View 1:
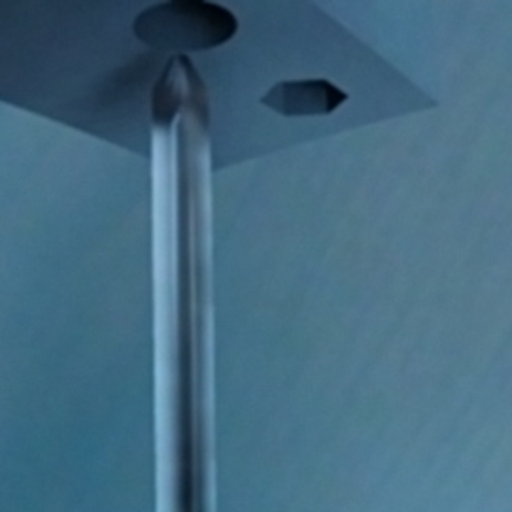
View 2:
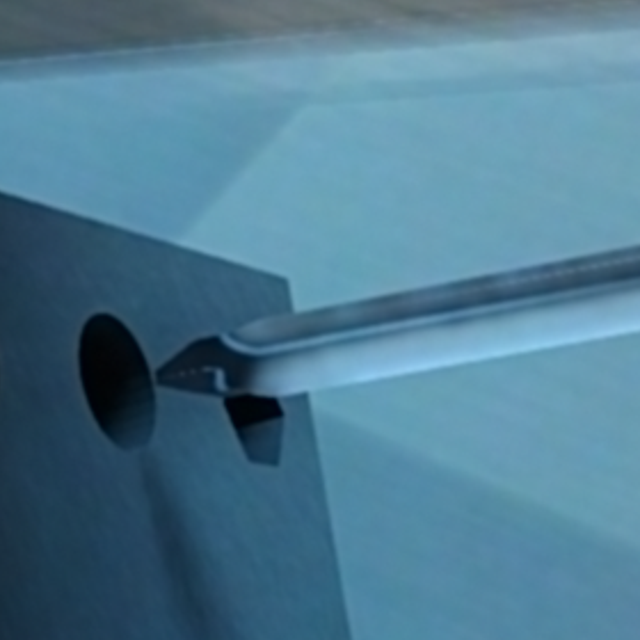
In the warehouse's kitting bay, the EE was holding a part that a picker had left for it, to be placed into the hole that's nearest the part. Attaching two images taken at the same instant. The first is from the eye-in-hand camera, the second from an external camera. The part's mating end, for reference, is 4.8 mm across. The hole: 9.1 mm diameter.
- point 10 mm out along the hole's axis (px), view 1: x=188, y=120
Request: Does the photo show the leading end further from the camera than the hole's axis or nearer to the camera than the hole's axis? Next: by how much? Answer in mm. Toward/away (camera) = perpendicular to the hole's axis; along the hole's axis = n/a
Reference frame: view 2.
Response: 0.3 mm nearer
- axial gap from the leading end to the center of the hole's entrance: 3.0 mm
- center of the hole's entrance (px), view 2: x=118, y=382
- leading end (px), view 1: x=179, y=54
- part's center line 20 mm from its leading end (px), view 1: x=183, y=264
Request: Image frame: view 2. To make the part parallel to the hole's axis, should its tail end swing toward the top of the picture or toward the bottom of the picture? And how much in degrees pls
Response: 5 degrees up
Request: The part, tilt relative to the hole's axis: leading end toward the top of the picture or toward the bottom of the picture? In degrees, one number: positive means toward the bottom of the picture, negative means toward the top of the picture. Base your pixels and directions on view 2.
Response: -5
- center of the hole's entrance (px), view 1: x=185, y=26
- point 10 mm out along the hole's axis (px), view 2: x=254, y=342
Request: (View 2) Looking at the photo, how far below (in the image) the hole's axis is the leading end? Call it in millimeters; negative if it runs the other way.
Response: 0.5
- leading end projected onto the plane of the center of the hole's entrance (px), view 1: x=178, y=27
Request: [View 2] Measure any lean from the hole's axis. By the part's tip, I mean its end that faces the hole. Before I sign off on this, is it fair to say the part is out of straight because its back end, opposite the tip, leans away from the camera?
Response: Yes
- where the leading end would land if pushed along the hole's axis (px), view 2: x=117, y=390
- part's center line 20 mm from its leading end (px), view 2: x=455, y=322
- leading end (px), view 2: x=157, y=379
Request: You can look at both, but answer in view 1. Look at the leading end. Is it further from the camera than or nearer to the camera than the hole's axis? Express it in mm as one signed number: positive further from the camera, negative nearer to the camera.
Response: 0.2
